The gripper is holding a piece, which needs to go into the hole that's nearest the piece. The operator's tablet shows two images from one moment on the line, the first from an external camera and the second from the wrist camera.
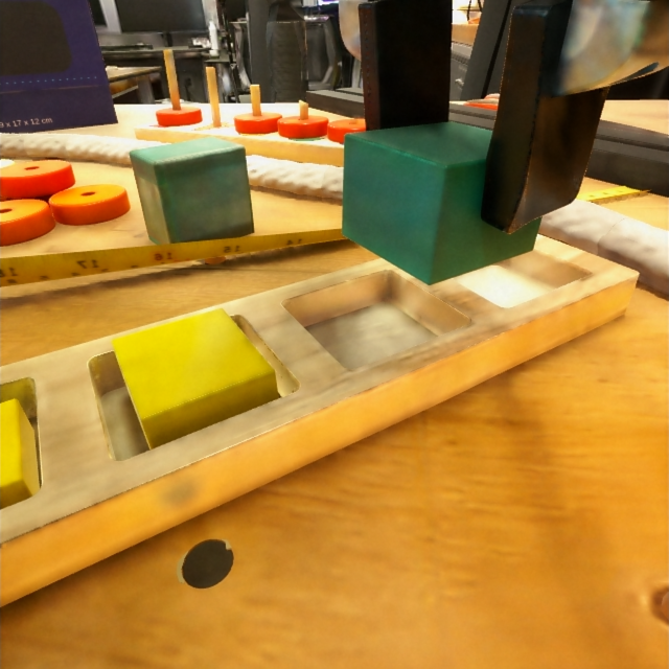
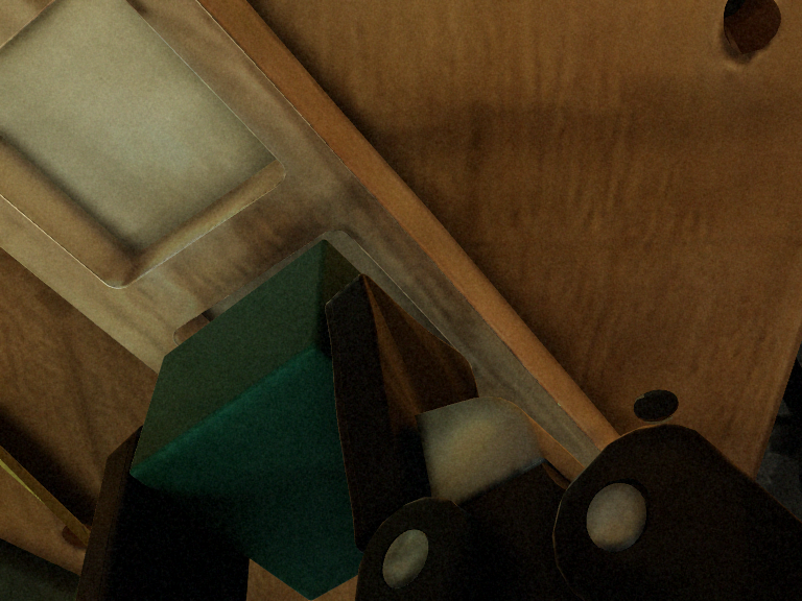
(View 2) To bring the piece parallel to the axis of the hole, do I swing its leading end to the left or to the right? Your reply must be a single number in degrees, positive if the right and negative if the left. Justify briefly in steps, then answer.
Leading end at [321, 369]
20 mm back along its center line: [313, 466]
If it were straight, that would be at [313, 470]
The difference has a component of 0.7 px to the left
At about 7.65 px/mm, that's 0.7 / 7.65 = 0.1 mm
Its tail end leans asin(0.1 / 20) = 0° that way
=> 0
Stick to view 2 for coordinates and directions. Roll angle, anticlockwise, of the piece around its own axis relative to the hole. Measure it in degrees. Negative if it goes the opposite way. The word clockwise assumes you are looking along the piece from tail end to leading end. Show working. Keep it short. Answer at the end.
Across its leading end, its midline runs from [240, 298] to [394, 433]
Matched to the hole, that would run from [244, 294] to [390, 436]
So it's rolled about 3° anticlockwise
=> 3
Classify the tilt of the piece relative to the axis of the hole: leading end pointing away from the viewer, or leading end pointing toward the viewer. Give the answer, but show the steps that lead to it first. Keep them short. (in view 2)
Leading end at [321, 369]
20 mm back along its center line: [313, 466]
If it were straight, that would be at [313, 470]
The difference has a component of 4.2 px toward the viewer
At about 5.22 px/mm, that's 4.2 / 5.22 = 0.8 mm
Its tail end leans asin(0.8 / 20) = 2° that way, so its leading end points away from the viewer
=> away
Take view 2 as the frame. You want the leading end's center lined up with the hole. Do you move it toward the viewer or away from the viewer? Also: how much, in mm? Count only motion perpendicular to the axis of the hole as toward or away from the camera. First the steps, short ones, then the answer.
View 2: leading end at [321, 369], hole at [325, 354]
View 1: leading end at [434, 243], hole at [372, 311]
Let g be the gap along the axis, d the offset away from view 2's camera, and s the offset to the right in view 2
s ≈ -0.3 mm
In view 2 it looks 2.4 mm out along the axis: 0.65 g + 0.76 d = 2.4
In view 1 it looks 14.6 mm across the axis (right is positive): -0.99 d - 0.13 s = 14.6
Solving: g = 20.9 mm, d = -14.7 mm
=> 14.7 mm away
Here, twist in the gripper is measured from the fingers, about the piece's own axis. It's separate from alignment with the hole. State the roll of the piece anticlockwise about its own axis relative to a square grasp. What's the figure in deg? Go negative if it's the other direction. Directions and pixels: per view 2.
1
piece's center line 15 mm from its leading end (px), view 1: [443, 181]
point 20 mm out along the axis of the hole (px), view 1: [374, 242]
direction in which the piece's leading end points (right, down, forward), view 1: [-0.02, 0.83, 0.56]
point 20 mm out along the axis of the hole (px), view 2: [318, 436]
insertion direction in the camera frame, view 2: [-0.01, -0.61, 0.80]
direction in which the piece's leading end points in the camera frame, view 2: [-0.01, -0.57, 0.82]
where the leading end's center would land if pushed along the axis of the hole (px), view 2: [328, 287]
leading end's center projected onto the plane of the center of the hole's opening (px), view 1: [426, 315]
